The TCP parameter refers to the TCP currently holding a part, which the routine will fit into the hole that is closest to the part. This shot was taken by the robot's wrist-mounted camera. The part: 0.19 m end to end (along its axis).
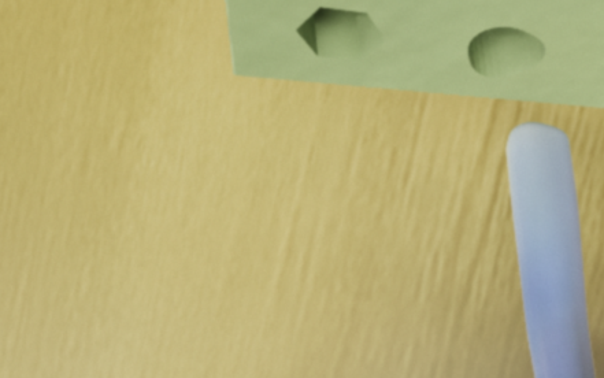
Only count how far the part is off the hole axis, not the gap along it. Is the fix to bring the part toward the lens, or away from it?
Toward the lens, 6 mm.
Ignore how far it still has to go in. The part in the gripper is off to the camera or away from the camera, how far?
Away from the camera, 6 mm.
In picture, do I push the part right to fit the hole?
No
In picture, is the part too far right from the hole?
Yes
